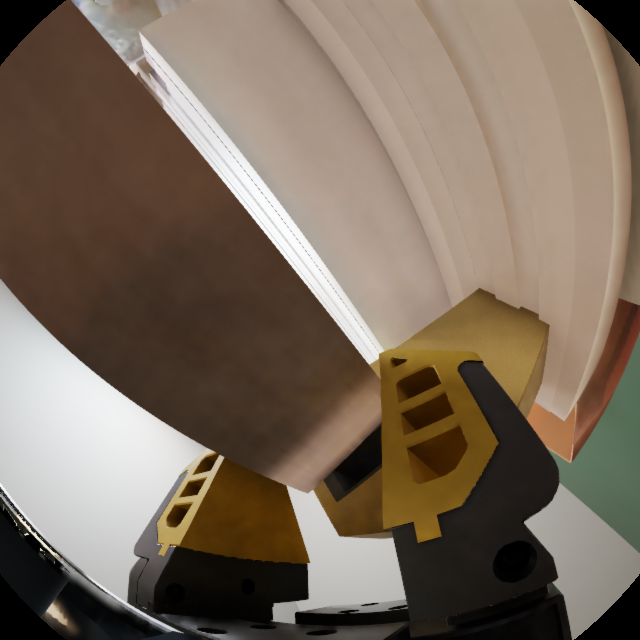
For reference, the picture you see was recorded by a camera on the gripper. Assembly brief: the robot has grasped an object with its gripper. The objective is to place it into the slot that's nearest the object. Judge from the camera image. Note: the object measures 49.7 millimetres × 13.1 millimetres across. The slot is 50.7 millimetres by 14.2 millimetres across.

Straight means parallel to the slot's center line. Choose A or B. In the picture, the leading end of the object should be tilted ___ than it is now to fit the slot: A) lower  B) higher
B
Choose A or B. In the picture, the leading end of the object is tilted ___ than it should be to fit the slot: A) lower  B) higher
A
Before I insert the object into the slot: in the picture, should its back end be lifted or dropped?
Dropped
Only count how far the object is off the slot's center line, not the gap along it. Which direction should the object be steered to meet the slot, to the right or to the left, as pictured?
It should be steered to the right.
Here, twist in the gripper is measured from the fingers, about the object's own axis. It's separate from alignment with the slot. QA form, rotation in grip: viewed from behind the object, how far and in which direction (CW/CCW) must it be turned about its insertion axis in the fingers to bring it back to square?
30° CW
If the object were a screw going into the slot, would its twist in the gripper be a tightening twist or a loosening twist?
It would be a loosening twist of 30 degrees.
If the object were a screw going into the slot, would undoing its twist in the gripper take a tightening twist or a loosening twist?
It would take a tightening twist of 30 degrees.
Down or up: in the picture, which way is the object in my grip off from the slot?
down
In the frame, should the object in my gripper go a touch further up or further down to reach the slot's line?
up
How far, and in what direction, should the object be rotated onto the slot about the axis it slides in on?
6 degrees clockwise
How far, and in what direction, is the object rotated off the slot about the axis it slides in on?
6 degrees counterclockwise
